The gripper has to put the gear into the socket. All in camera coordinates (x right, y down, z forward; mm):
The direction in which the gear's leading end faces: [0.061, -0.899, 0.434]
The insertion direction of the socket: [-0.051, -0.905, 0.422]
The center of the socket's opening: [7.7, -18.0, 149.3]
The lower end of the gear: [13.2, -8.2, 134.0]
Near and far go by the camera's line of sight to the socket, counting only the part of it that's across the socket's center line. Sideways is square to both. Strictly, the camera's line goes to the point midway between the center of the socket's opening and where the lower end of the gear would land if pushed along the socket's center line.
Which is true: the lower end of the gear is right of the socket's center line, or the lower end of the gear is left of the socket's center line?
Right

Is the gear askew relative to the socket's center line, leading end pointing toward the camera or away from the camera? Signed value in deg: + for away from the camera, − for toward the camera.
+2

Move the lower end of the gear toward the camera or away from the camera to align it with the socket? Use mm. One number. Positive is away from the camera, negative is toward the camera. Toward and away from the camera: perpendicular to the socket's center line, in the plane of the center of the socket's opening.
+9

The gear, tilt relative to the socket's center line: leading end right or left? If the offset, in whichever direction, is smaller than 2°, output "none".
Right
